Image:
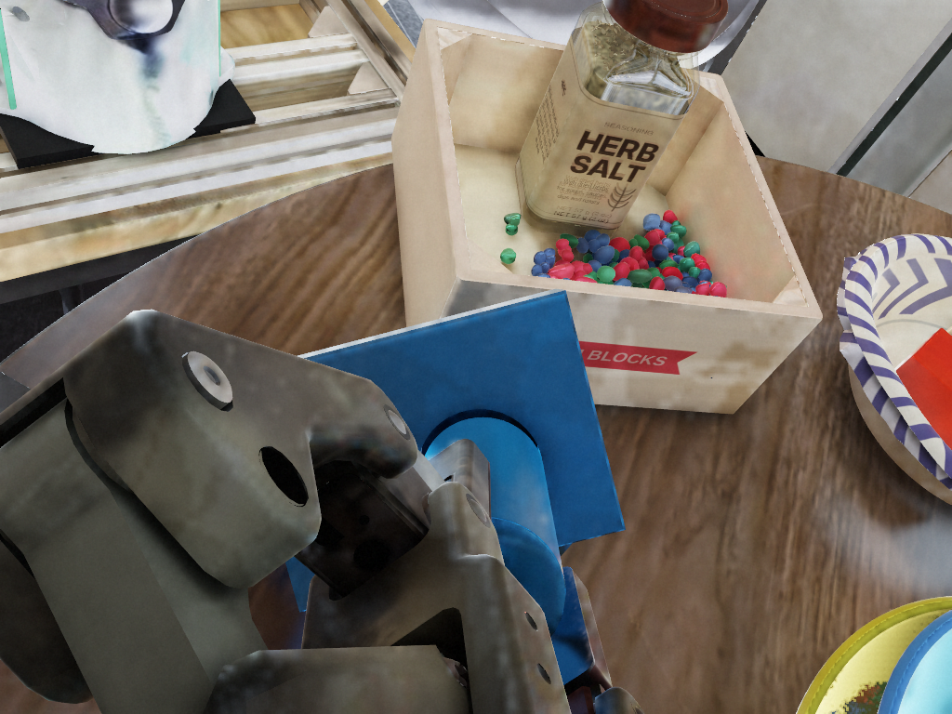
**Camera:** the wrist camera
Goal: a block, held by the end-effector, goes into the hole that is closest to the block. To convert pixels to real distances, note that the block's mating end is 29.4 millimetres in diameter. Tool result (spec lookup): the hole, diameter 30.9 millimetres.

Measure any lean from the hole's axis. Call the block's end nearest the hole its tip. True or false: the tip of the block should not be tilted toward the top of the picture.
True
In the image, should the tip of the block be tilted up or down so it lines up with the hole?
down
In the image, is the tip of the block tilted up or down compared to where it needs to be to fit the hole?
up
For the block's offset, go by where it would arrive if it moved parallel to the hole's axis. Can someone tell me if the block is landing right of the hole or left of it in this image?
It's landing right of it.
